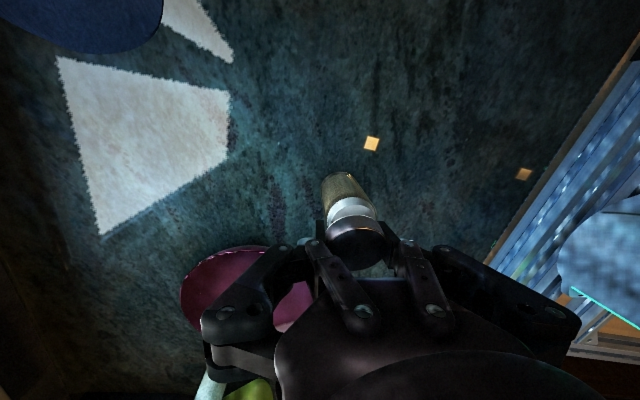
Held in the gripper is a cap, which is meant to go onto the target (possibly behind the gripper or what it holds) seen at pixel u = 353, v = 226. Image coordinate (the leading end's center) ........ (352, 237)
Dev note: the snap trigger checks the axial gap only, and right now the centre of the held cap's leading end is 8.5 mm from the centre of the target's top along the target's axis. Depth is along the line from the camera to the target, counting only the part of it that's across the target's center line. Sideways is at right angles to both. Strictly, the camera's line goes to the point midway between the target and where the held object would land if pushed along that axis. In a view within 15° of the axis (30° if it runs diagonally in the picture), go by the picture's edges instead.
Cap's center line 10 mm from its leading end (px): (355, 247)
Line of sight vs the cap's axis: 45 deg
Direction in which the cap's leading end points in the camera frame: [-0.06, -0.55, 0.83]
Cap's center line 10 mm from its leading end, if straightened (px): (355, 245)
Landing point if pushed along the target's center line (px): (350, 231)

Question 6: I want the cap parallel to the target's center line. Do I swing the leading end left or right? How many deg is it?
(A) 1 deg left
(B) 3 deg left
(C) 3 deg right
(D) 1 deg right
B

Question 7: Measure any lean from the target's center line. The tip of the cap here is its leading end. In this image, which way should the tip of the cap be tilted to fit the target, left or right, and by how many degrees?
Left, 3 degrees

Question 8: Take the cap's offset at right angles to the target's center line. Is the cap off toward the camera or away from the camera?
away from the camera

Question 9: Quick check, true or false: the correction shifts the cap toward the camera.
True

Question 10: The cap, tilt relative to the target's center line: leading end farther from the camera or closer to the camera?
Closer

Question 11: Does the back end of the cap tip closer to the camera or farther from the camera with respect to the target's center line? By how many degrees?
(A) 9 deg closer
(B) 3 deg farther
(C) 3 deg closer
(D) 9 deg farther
D
